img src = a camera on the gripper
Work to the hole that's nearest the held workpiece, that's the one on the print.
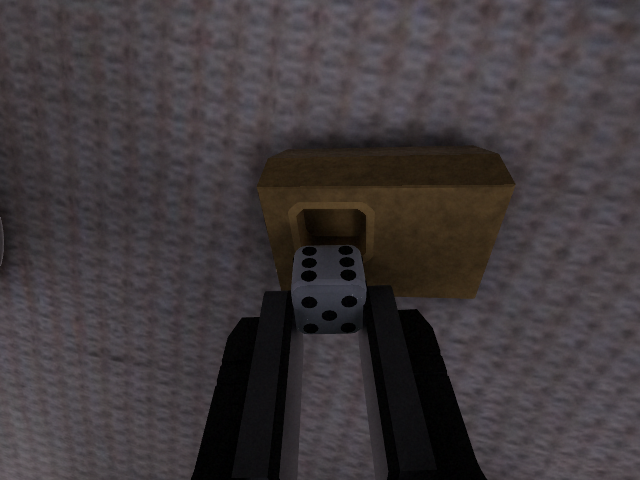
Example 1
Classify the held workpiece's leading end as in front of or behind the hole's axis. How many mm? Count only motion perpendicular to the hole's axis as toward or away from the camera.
0.1 mm behind
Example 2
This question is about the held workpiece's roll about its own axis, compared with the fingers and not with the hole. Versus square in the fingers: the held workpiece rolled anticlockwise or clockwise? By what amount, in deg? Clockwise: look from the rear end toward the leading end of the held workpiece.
2 deg clockwise
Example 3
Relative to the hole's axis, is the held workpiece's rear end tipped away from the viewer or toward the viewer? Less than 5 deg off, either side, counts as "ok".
Toward
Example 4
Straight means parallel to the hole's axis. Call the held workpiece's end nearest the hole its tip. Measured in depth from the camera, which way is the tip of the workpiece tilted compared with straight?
Away from the camera
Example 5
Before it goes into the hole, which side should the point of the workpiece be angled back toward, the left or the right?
It should be angled back toward the right.
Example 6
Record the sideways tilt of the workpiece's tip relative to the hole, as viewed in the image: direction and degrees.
Left, 5°
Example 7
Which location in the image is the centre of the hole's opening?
[332, 235]
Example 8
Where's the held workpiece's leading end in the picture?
[327, 265]
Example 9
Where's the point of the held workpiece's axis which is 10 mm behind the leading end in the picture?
[328, 296]
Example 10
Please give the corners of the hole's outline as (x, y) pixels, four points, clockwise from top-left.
[295, 208], [366, 208], [365, 259], [302, 258]
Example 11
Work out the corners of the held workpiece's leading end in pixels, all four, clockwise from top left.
[294, 242], [359, 240], [357, 287], [298, 288]
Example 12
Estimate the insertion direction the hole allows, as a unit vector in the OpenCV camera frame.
[0.09, -0.68, 0.73]
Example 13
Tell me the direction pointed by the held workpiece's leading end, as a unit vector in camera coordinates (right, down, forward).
[-0.01, -0.60, 0.80]
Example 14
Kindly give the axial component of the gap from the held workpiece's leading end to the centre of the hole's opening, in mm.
10.8
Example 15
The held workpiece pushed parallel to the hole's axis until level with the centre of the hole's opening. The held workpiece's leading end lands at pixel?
[330, 235]
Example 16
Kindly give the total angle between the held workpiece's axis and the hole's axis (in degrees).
9
